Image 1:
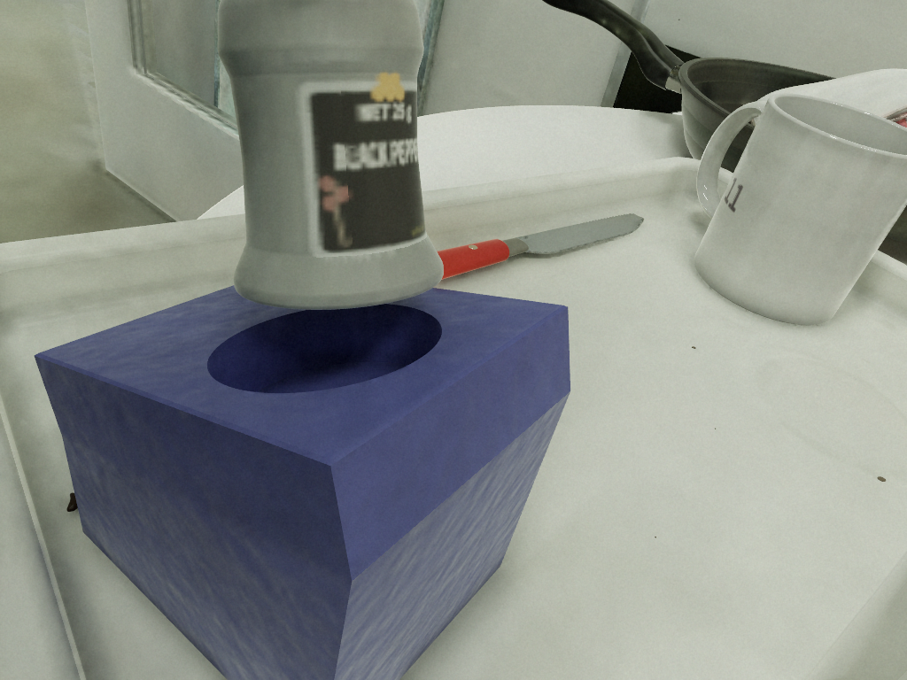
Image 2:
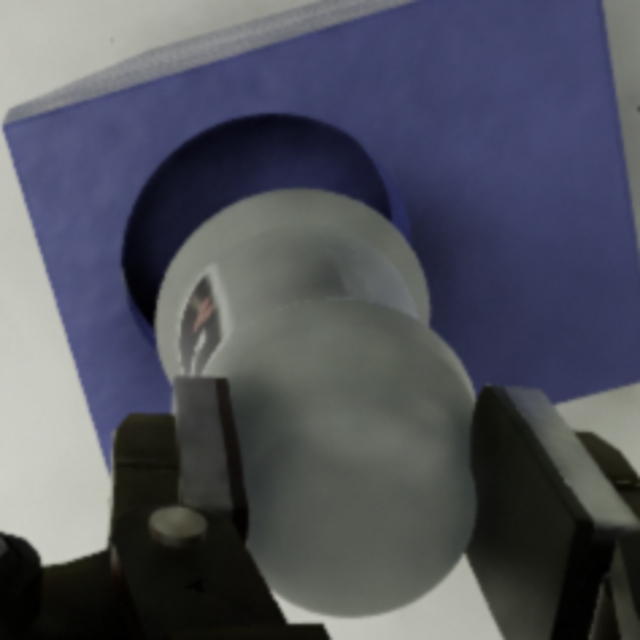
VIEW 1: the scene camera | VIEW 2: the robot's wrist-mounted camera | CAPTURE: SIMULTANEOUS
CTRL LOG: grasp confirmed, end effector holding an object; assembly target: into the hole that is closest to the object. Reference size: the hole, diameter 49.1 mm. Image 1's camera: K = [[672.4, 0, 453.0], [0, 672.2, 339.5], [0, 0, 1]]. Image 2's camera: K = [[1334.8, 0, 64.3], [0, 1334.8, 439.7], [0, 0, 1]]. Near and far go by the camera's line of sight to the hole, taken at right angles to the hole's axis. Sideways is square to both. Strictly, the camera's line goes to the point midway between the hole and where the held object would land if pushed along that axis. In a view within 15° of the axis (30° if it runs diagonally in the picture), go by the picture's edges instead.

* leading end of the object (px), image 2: [289, 318]
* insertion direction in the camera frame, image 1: [0.09, 0.93, 0.37]
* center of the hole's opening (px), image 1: [327, 341]
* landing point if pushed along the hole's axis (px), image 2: [280, 301]
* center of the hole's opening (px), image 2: [266, 261]
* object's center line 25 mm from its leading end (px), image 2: [309, 377]
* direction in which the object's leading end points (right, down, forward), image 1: [0.02, 0.94, 0.34]
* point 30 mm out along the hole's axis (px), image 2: [290, 308]
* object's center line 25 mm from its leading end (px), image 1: [332, 161]

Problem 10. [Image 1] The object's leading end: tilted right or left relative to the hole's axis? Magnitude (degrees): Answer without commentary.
4.3° left

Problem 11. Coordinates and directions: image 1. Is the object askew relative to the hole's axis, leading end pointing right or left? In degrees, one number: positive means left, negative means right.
4.3

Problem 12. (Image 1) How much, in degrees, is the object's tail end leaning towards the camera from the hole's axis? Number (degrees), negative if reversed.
-0.8

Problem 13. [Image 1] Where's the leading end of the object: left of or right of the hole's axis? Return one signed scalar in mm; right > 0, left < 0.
5.1

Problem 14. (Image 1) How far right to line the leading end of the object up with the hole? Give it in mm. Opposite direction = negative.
-5.1
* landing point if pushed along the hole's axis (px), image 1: [349, 329]

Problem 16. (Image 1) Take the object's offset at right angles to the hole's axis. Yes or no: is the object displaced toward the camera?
No
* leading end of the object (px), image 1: [341, 280]
